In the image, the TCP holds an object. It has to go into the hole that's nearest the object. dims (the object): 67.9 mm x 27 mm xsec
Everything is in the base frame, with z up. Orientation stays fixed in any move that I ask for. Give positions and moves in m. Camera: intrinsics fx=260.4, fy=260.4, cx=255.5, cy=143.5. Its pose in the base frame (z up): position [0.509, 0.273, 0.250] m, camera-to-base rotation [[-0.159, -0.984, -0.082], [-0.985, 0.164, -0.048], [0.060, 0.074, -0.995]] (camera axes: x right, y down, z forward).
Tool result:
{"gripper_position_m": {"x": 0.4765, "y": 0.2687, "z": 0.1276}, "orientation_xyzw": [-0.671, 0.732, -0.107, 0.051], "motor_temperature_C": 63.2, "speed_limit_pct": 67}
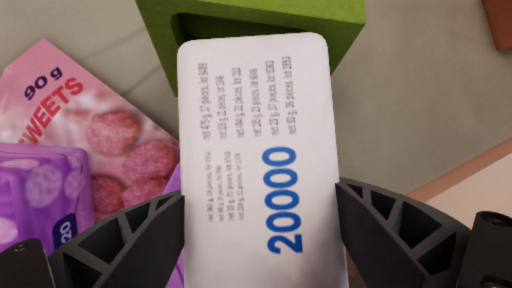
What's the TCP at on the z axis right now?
0.1276 m

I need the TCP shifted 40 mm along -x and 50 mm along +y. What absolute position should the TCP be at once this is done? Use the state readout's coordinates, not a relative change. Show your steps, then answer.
Now at {"x": 0.4765, "y": 0.2687, "z": 0.1276}
Move by {"x": -0.0400, "y": 0.0500, "z": 0.0000}
x: 0.4765 - 0.0400 = 0.4365
y: 0.2687 + 0.0500 = 0.3187
z: 0.1276 + 0.0000 = 0.1276
Final answer: {"x": 0.4365, "y": 0.3187, "z": 0.1276}
